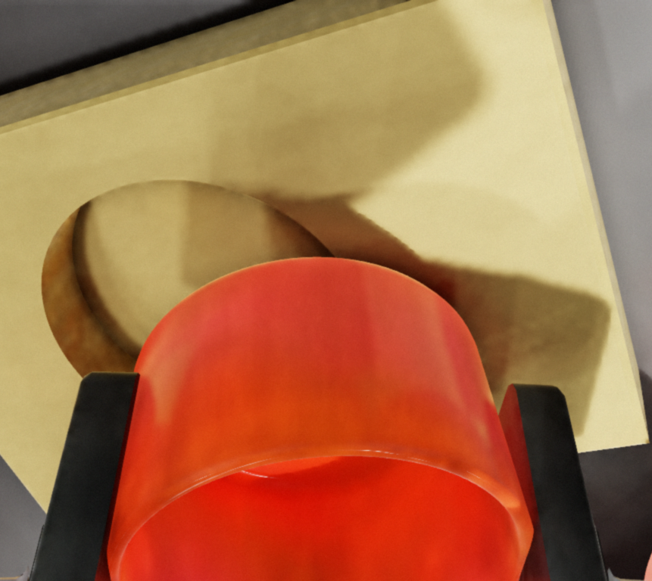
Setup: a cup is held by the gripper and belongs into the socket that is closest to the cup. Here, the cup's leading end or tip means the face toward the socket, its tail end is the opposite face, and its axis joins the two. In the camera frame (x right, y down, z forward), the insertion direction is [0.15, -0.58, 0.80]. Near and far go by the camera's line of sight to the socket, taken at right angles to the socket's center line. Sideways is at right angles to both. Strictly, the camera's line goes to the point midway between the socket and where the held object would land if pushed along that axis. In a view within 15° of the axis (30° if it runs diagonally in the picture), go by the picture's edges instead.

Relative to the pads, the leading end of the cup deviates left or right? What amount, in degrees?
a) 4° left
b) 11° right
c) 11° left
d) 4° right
a
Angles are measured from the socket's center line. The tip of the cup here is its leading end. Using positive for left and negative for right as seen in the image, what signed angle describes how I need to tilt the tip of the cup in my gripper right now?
-16°
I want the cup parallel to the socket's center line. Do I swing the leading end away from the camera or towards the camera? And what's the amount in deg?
1° away
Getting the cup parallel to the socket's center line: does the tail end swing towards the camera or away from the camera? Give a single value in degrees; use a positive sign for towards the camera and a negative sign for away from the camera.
1
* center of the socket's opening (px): (203, 327)
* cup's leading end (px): (308, 377)
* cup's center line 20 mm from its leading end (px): (316, 487)
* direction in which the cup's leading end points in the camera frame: [-0.10, -0.66, 0.74]
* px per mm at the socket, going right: 6.4
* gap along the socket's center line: 6.6 mm
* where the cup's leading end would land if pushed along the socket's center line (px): (317, 349)
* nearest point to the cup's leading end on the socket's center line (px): (190, 354)
